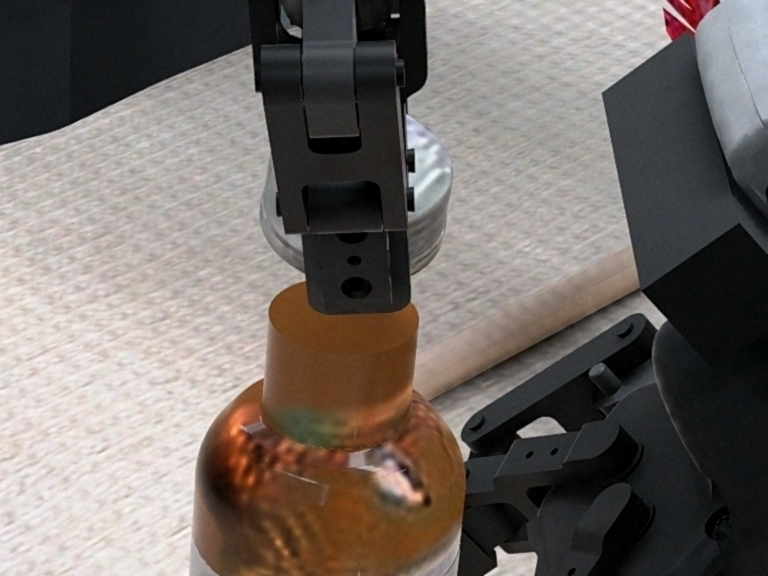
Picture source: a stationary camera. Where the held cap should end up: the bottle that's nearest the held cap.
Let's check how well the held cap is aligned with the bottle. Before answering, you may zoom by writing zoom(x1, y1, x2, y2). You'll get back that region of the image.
zoom(150, 80, 510, 440)
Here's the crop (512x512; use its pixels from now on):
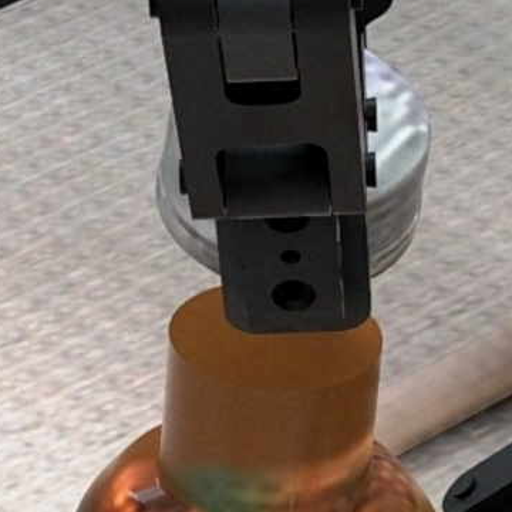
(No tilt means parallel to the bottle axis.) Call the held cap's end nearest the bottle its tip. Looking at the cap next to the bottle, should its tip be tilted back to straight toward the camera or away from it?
Its tip should be tilted back toward the camera.
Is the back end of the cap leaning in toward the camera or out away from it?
toward
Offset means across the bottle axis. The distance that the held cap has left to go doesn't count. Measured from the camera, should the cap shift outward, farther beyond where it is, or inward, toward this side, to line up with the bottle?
Outward
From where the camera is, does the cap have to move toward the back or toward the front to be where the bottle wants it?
back
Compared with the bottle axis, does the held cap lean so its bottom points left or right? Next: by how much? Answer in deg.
Left, 4°
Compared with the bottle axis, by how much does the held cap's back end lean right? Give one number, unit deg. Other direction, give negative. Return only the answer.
4
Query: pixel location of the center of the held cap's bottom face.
(287, 202)
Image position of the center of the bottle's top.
(275, 334)
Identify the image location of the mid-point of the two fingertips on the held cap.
(298, 183)
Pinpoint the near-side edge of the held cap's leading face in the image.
(278, 294)
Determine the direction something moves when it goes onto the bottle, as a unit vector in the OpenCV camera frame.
[-0.06, 0.86, 0.50]
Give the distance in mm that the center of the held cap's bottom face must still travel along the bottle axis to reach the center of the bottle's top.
26.1 mm
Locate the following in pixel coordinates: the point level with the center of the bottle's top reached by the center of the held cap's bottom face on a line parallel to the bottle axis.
(277, 347)
